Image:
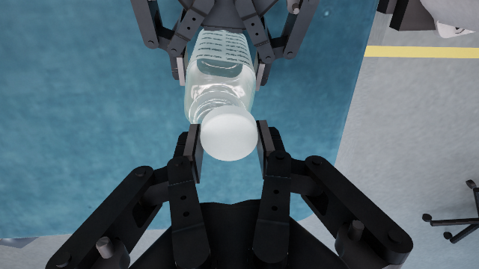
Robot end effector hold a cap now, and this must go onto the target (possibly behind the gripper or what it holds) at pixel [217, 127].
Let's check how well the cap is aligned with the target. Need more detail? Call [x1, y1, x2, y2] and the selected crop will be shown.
[170, 80, 280, 190]
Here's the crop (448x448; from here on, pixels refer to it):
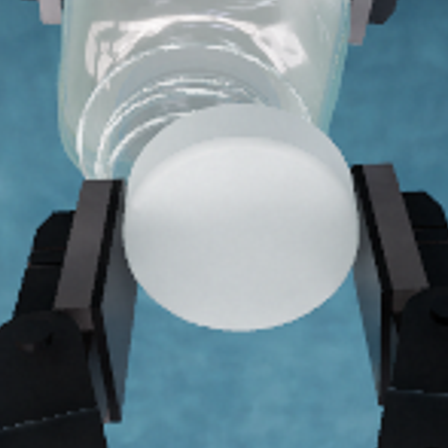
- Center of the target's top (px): (195, 192)
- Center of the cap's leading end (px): (240, 203)
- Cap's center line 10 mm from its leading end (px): (241, 237)
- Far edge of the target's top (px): (196, 265)
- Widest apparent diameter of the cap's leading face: 227 px
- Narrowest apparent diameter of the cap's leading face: 189 px
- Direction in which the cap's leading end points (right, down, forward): [-0.05, -0.57, 0.82]
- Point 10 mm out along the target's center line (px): (194, 225)
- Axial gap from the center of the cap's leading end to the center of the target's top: 5.0 mm
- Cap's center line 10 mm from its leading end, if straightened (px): (241, 238)
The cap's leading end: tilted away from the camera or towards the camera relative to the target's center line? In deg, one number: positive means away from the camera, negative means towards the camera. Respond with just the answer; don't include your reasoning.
1
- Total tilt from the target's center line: 1 degree
